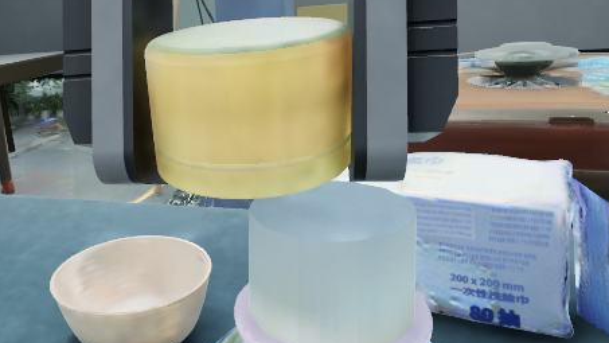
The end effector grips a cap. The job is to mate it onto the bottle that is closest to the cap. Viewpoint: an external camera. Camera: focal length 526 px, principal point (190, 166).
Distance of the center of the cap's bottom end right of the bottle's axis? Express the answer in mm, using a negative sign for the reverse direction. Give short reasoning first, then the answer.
Bottom at (252, 158), bottle at (329, 206)
Gap along the axis ≈ 8.9 mm
Pushed straight on, it lands at (254, 207)
Its miss has a component of 74.8 px left
Scale that way ≈ 5.95 px/mm
Offset = 74.8 / 5.95 = 12.6 mm
Final answer: -12.6

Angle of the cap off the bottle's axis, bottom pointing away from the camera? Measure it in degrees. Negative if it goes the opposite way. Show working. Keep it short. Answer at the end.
Bottom at (252, 158)
20 mm back along its center line: (244, 37)
If it were straight, that would be at (245, 36)
The difference has a component of 1.1 px closer to the camera
At about 0.64 px/mm, that's 1.1 / 0.64 = 1.7 mm
Its top leans asin(1.7 / 20) = 5° that way, so its bottom points farther from the camera
Final answer: 5

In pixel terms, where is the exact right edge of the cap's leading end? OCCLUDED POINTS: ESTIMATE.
(351, 154)

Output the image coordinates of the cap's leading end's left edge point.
(159, 161)

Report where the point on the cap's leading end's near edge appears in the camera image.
(246, 200)

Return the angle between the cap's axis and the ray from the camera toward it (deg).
68 degrees

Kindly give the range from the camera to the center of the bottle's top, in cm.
9.2 cm

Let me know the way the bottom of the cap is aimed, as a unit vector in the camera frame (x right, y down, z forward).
[0.10, 0.92, 0.37]

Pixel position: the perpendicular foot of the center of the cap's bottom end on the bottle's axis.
(329, 156)
